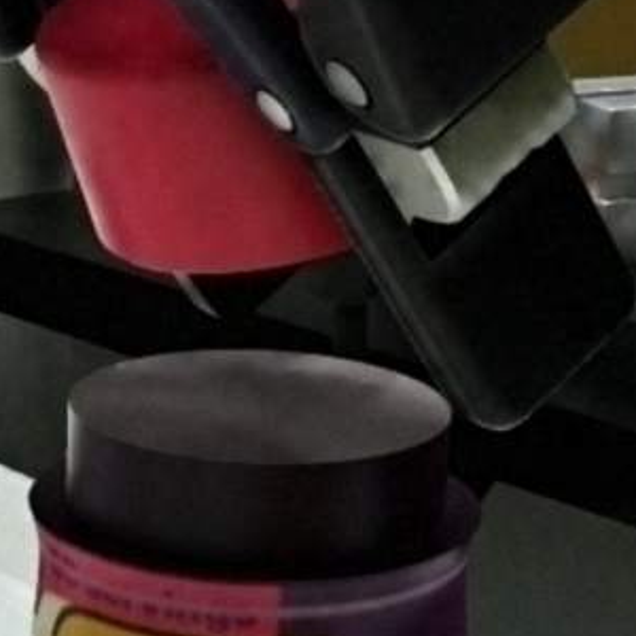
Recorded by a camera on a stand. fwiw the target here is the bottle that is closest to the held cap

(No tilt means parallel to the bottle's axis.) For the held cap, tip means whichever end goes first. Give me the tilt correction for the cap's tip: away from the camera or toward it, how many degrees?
Toward the camera, 10°

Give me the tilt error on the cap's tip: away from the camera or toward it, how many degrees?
Away from the camera, 10°

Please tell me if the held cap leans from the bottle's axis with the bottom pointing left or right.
Right

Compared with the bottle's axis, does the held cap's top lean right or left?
Left

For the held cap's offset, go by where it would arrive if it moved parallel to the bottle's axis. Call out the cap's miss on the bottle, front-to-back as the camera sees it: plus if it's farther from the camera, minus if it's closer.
-9.4 mm

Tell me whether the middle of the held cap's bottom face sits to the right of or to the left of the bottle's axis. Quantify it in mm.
5.8 mm right

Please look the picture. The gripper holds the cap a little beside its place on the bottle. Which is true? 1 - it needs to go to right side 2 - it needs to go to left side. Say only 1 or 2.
2
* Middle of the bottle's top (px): (261, 402)
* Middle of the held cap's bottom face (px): (326, 160)
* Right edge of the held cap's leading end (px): (557, 99)
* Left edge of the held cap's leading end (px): (98, 220)
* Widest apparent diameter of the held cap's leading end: 478 px
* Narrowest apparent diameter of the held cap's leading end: 172 px
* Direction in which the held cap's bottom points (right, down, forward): [0.25, 0.85, 0.46]

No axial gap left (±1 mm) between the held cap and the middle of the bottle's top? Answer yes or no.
No
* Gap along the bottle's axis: 29.6 mm
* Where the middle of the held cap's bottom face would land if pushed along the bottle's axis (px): (313, 430)
